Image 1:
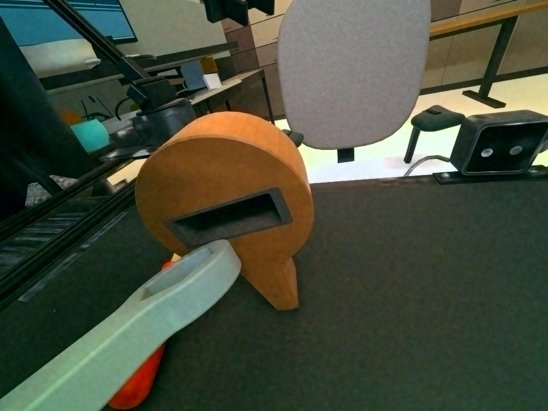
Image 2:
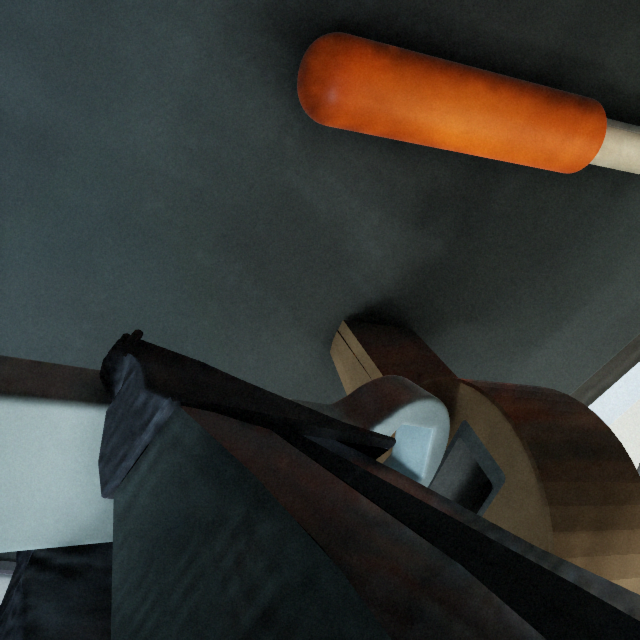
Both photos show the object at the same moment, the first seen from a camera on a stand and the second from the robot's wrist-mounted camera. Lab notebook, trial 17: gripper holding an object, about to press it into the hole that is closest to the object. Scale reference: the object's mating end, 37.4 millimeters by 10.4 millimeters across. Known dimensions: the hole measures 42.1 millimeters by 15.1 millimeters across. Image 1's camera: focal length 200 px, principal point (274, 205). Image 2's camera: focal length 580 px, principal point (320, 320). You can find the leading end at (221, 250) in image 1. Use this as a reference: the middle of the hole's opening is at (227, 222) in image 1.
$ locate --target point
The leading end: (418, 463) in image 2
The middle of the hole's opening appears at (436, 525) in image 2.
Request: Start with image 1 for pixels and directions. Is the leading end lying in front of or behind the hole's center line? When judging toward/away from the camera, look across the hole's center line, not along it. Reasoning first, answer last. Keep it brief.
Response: Image 1: leading end at (221, 250), hole at (227, 222)
Image 2: leading end at (418, 463), hole at (436, 525)
Let g be the gap along the axis, d the offset away from image 1's camera, and s the offset to the right in image 1
s ≈ 1.2 mm
In image 1 it looks 12.2 mm out along the axis: 0.7 g + 0.71 d - 0.01 s = 12.2
In image 2 it looks -14.1 mm across the axis (down is positive): -1.0 d - 0.03 s = -14.1
Solving: g = 3.2 mm, d = 14.1 mm
So: behind
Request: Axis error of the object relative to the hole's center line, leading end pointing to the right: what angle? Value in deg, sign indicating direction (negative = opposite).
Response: 27
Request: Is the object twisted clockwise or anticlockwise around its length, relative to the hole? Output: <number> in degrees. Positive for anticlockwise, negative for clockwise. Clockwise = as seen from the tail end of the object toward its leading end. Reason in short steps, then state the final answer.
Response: Across its leading end, its midline runs from (215, 240) to (227, 260)
Matched to the hole, that would run from (217, 239) to (225, 260)
So it's rolled about 13° anticlockwise
So: 13
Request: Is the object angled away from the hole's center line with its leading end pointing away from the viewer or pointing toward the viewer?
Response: away
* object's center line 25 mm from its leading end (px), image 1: (172, 294)
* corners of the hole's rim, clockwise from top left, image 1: (171, 221), (269, 192), (283, 222), (193, 245)
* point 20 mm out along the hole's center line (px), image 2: (361, 527)
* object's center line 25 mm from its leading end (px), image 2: (360, 462)
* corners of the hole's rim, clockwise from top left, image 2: (459, 435), (494, 486), (414, 610), (390, 555)
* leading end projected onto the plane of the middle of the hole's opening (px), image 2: (429, 463)
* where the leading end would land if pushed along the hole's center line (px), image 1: (223, 244)
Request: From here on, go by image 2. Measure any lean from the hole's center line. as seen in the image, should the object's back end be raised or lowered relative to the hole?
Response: it should be raised.
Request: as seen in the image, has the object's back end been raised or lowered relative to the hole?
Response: it's been lowered.
